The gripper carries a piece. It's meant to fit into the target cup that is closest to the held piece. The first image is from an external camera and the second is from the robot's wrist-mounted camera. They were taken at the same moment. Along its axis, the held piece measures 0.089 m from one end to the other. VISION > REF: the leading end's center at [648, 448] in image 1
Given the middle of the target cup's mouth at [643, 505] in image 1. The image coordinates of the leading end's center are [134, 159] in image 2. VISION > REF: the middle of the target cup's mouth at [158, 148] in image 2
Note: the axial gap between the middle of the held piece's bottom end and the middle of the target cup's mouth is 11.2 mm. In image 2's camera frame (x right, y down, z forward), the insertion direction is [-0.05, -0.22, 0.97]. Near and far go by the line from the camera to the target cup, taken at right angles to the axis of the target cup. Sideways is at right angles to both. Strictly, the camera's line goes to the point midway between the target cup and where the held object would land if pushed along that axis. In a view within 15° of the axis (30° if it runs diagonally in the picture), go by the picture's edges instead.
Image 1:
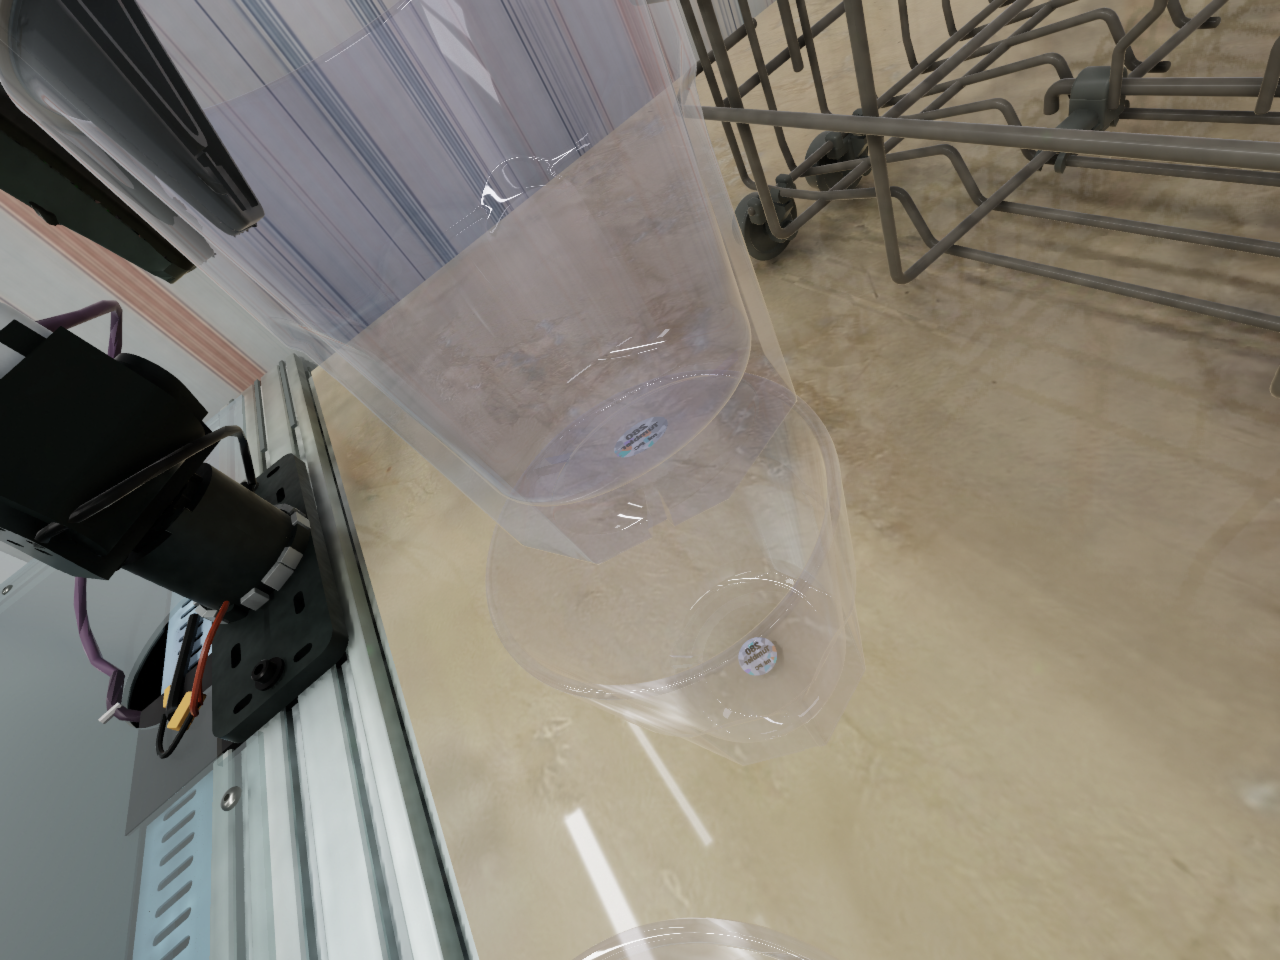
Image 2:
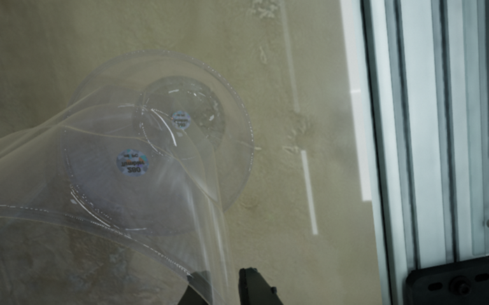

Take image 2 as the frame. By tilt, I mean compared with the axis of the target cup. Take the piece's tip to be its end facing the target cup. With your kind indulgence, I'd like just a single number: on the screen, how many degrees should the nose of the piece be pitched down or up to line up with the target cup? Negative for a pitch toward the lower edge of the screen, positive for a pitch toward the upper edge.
-14.7°

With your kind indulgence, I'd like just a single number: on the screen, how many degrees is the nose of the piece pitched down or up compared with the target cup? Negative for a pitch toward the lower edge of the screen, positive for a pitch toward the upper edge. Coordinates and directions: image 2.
+14.7°

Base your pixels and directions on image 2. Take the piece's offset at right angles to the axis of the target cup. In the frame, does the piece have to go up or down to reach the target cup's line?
It has to go up in the frame.

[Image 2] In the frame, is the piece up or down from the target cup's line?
It's down from the line in the frame.

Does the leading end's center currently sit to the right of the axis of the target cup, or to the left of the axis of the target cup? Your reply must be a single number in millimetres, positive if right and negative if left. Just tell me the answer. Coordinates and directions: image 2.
-7.9

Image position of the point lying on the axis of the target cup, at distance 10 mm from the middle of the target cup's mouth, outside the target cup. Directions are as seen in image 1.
[622, 478]

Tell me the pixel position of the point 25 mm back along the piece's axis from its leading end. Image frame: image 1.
[581, 348]

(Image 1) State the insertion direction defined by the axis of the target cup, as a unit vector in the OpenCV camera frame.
[0.43, 0.59, 0.69]

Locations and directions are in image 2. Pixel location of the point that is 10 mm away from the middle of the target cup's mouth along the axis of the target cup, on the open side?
[154, 153]

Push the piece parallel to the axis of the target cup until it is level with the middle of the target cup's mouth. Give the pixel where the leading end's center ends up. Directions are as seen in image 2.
[140, 153]

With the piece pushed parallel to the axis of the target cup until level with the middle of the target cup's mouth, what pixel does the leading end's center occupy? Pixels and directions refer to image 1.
[669, 479]
